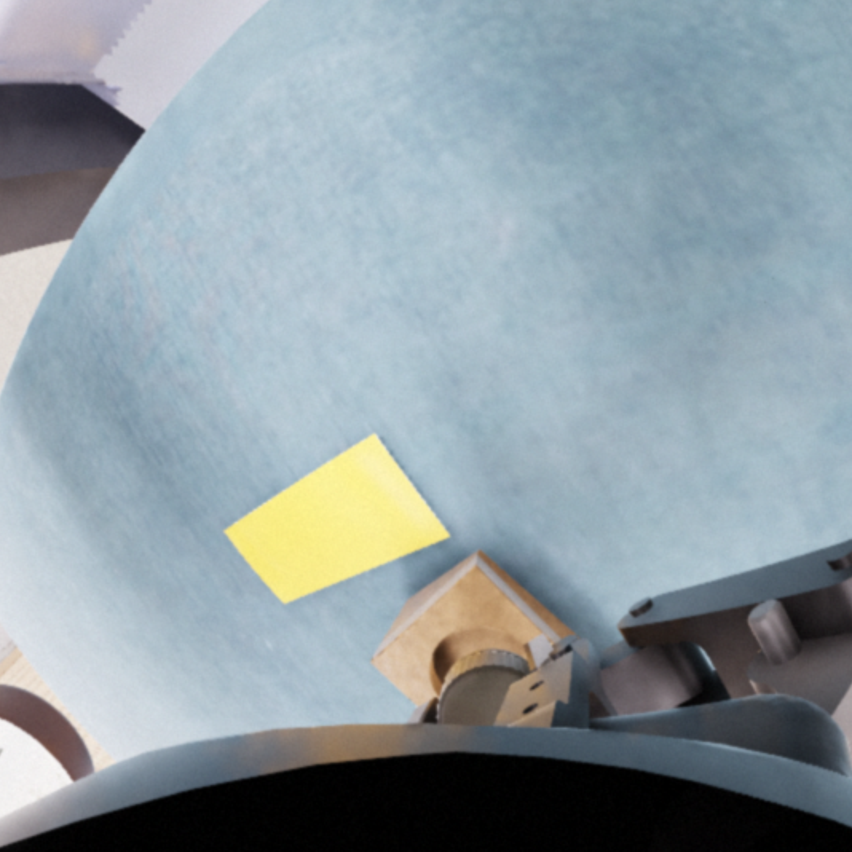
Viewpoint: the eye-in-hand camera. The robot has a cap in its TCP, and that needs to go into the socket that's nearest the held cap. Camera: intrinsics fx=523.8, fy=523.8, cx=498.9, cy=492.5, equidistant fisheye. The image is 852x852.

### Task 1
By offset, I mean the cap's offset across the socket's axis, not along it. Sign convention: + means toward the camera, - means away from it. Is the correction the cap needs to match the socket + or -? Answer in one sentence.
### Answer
The correction is -.
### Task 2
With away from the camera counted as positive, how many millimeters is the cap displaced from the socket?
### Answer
-4.2 mm
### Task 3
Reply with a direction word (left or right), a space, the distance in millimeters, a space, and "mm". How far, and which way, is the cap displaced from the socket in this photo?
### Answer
right 3.9 mm
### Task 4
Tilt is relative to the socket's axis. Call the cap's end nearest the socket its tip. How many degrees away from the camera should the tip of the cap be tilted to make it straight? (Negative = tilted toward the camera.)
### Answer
-8.8°
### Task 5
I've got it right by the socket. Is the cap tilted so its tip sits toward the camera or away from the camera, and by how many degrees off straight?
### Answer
Tip away from the camera, 8.8°
